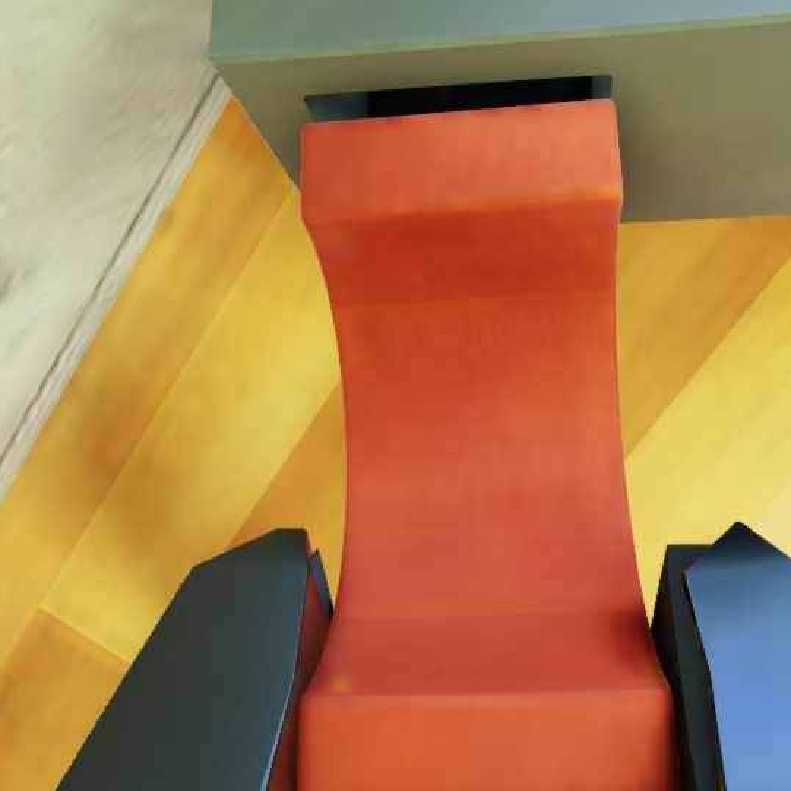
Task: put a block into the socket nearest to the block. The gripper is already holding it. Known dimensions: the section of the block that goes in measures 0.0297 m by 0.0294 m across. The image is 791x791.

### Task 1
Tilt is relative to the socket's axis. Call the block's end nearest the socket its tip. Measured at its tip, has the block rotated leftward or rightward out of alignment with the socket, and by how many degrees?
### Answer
Leftward, 2.0°

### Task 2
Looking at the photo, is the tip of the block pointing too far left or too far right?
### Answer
It's pointing too far left.

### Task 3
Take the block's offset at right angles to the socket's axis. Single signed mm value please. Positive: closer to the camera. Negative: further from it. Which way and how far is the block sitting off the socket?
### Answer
3

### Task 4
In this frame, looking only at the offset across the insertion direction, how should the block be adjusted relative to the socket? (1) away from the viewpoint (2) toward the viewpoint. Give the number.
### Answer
1

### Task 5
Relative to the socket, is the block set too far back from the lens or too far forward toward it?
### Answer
Too far forward toward the lens, 3 mm.
